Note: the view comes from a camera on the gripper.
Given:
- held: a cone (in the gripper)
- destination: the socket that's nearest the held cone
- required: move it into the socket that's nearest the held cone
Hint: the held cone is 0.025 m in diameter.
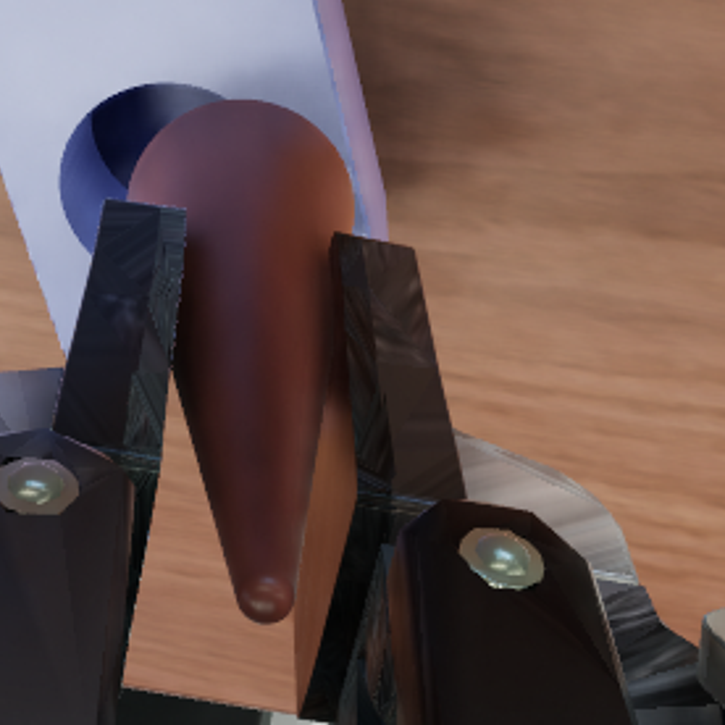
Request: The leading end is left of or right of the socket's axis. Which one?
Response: Right
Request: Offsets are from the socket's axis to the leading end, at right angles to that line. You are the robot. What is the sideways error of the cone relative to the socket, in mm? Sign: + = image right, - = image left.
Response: +8.1 mm
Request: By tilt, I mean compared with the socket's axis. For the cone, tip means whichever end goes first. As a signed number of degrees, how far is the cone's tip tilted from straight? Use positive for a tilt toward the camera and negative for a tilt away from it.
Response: -10°
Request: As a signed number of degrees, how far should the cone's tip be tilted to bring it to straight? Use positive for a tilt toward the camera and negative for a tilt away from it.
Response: +10°
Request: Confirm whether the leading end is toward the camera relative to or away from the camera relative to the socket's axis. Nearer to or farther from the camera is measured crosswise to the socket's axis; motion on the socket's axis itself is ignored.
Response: Toward
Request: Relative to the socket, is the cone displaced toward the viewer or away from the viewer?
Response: Toward the viewer
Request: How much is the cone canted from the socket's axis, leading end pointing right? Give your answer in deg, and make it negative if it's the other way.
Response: -3
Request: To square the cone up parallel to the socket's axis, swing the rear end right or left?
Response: Left
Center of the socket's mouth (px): (171, 190)
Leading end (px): (240, 211)
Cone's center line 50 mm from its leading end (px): (255, 406)
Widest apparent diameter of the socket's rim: 229 px
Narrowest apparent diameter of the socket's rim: 205 px
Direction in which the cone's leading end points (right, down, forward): [0.00, -0.28, 0.96]
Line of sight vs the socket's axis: 26°
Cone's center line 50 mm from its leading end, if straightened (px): (190, 498)
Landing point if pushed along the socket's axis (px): (246, 179)
